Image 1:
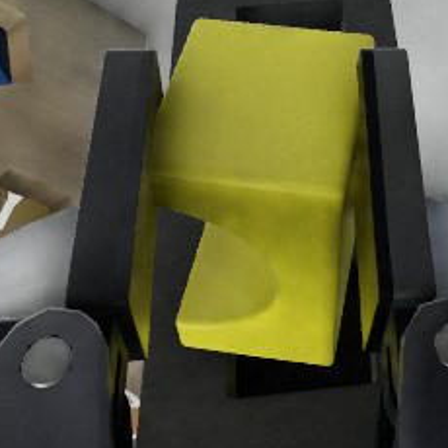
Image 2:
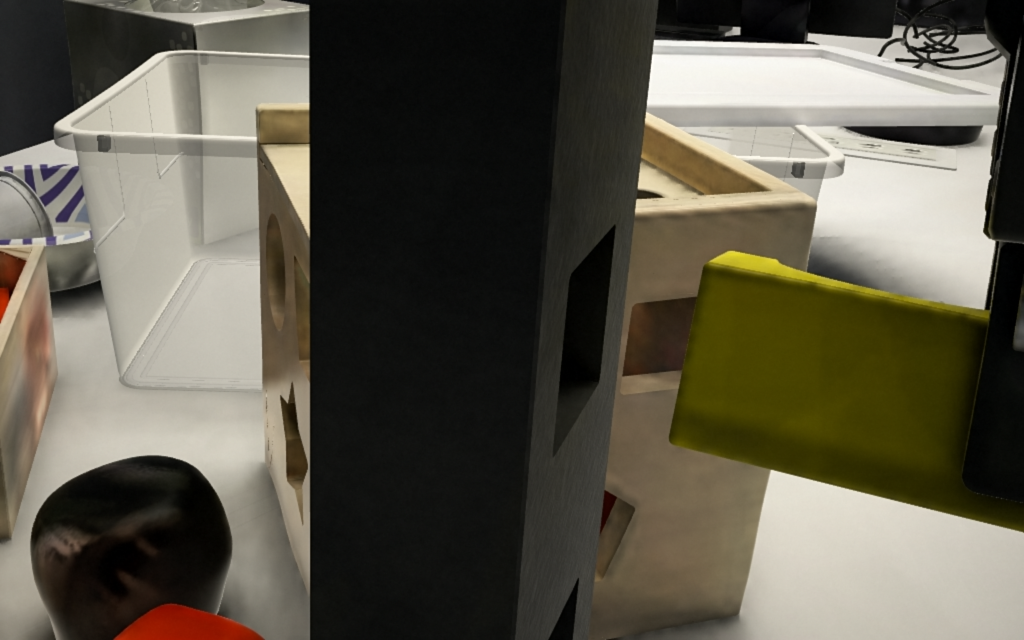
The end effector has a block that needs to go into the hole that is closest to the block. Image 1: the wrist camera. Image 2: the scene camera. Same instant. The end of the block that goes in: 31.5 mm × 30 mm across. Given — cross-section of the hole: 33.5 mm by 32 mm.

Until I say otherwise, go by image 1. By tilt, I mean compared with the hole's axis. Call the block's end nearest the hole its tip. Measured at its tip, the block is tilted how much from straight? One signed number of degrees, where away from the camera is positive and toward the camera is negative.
-2°

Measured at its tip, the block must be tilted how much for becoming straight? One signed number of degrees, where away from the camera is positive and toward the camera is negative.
+2°

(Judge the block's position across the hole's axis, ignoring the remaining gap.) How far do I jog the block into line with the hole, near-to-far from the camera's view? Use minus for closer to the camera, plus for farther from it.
+0.6 mm

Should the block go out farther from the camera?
Yes

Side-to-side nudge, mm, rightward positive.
4.8 mm

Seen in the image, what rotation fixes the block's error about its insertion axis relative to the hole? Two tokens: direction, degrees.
anticlockwise 13

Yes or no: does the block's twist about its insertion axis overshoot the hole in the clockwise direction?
Yes

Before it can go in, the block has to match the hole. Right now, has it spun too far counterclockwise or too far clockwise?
clockwise

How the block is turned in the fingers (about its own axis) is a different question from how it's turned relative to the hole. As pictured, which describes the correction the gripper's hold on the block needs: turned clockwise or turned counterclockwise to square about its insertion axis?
It needs to be turned counterclockwise.

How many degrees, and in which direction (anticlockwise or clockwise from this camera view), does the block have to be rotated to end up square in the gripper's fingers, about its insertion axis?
13°, anticlockwise

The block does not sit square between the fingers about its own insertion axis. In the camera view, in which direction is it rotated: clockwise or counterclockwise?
Clockwise
